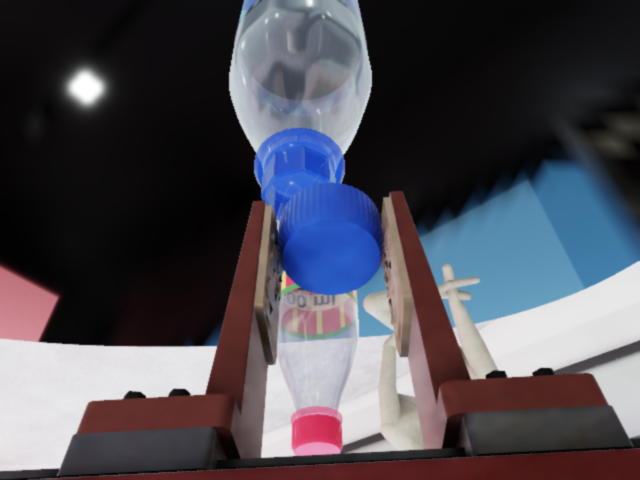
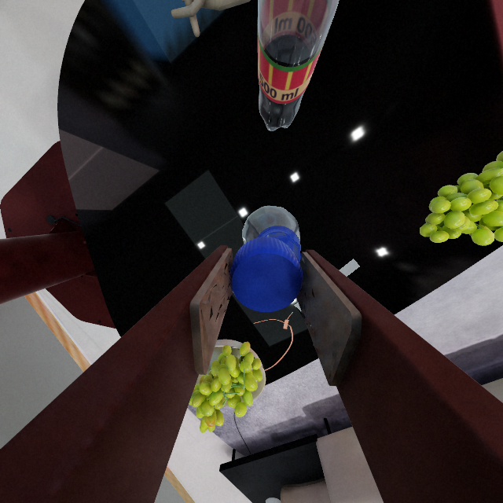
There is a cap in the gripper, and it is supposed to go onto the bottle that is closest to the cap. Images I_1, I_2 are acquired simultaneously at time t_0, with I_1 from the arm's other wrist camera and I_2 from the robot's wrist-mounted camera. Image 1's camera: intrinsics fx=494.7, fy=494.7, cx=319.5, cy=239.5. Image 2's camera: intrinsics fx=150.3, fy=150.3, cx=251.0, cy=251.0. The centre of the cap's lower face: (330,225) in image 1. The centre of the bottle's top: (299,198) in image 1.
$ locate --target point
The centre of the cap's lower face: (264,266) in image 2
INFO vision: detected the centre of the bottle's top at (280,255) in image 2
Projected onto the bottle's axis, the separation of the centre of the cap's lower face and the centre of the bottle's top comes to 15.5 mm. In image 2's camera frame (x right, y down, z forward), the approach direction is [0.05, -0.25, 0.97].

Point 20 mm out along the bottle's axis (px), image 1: (298,241)
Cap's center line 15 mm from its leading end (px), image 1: (331,257)
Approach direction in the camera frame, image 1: [-0.02, -0.70, 0.71]
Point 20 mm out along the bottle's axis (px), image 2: (286,267)
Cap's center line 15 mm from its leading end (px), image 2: (265,283)
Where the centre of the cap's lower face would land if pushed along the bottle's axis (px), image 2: (263,257)
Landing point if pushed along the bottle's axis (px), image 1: (328,193)
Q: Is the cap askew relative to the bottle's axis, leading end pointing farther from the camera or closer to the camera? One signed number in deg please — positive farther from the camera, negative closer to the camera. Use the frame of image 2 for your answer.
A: -6
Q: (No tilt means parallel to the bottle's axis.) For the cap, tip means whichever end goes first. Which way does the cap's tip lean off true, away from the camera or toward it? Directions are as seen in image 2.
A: Toward
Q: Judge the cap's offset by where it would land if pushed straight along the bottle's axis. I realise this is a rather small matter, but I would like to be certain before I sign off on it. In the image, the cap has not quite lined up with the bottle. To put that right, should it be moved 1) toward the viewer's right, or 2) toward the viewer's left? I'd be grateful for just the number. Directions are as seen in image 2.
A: 1
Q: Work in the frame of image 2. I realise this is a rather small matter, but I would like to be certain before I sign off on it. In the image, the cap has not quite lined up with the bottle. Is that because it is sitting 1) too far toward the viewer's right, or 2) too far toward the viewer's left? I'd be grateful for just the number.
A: 2
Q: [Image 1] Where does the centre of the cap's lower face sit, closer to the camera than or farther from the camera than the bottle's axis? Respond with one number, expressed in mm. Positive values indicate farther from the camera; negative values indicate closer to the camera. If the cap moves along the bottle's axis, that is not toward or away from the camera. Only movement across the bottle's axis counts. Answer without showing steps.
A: -2.1
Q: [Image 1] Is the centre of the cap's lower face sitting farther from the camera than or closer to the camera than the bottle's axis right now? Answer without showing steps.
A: Closer
